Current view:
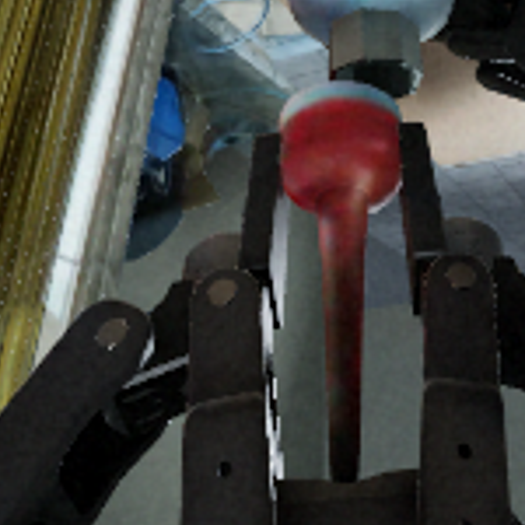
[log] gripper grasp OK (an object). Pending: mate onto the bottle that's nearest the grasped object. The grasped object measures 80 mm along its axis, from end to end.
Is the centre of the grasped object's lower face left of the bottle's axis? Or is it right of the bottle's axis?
Left

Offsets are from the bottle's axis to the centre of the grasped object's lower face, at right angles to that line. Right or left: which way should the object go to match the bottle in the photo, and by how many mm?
Right, 9.0 mm

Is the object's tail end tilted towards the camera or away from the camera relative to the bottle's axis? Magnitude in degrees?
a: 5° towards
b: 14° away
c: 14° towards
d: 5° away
c

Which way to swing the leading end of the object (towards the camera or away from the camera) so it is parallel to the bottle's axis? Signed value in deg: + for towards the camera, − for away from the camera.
14

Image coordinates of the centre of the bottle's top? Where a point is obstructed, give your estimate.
(374, 82)

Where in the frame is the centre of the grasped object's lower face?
(341, 121)

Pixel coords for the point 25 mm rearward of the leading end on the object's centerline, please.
(342, 208)

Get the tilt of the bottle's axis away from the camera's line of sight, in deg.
61

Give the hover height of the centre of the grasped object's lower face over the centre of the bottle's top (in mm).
10.8

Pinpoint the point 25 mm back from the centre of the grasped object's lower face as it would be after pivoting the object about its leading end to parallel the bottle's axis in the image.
(341, 220)

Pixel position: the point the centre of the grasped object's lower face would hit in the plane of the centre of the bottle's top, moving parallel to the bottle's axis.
(340, 83)

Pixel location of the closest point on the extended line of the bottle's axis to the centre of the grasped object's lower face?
(376, 119)
